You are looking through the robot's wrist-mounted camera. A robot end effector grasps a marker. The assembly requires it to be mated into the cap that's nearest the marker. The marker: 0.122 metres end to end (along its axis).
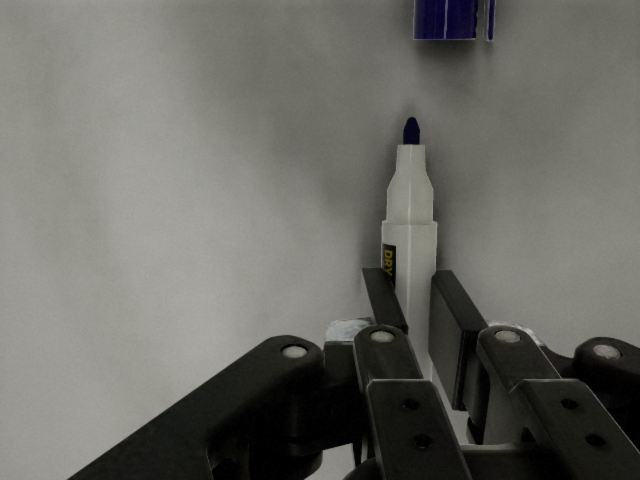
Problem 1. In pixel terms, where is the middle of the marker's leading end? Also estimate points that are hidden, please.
(412, 116)

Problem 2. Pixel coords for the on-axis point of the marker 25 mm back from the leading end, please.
(409, 209)

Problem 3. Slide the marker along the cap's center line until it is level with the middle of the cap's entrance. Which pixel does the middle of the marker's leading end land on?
(414, 40)

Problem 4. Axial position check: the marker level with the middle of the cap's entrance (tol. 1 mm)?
No

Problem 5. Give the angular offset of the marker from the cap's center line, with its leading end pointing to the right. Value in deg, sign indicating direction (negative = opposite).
-0.8

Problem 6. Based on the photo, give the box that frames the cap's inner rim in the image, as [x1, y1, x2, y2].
[417, 39, 470, 40]

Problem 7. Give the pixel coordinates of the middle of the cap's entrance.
(444, 39)

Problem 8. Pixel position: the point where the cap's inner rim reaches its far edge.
(443, 39)

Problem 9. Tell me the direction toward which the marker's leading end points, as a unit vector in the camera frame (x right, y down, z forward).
[0.00, -0.99, -0.15]

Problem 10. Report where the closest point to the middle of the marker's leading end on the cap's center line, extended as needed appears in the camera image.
(440, 117)

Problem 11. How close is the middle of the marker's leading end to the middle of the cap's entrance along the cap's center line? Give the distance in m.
0.019 m

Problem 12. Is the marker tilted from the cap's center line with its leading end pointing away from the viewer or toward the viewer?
Away

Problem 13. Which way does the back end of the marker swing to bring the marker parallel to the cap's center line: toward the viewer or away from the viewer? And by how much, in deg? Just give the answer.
Away, 10.2°
